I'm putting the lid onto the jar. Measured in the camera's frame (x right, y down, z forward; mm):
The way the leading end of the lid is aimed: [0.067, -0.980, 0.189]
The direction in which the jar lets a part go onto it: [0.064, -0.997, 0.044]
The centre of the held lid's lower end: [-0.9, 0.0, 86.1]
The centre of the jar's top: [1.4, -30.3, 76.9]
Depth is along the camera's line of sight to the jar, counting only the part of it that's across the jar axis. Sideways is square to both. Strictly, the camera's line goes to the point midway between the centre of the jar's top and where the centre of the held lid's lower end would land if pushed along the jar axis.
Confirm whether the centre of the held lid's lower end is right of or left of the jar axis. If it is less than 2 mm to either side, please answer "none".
none

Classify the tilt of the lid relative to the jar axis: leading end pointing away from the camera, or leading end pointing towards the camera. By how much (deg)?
8 degrees away

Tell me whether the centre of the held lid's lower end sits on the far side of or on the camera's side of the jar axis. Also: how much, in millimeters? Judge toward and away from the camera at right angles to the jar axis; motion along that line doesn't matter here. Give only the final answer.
10.5 mm to the far side
